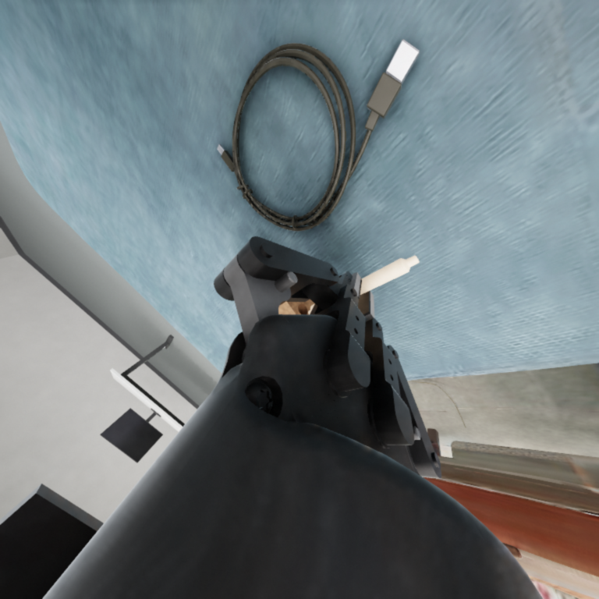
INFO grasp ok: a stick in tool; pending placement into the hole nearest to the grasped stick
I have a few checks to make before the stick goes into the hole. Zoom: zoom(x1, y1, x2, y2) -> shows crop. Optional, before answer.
zoom(250, 260, 350, 360)
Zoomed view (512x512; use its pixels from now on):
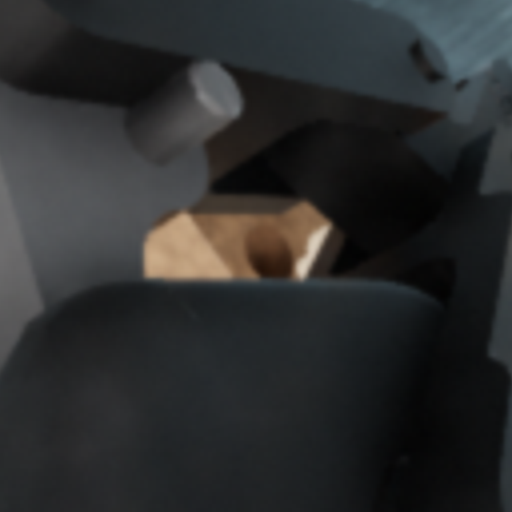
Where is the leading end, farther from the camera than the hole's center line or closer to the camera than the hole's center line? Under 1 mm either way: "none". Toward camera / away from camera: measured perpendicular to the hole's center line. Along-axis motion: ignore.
Farther
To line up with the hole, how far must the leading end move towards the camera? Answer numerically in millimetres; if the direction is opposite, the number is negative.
3.0
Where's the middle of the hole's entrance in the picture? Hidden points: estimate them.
[269, 254]
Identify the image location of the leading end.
[302, 271]
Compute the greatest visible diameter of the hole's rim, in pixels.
65 px
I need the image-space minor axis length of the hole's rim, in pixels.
43 px
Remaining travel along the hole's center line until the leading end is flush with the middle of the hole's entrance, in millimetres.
2.7 mm
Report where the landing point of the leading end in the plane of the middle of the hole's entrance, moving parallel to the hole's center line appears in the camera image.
[292, 276]
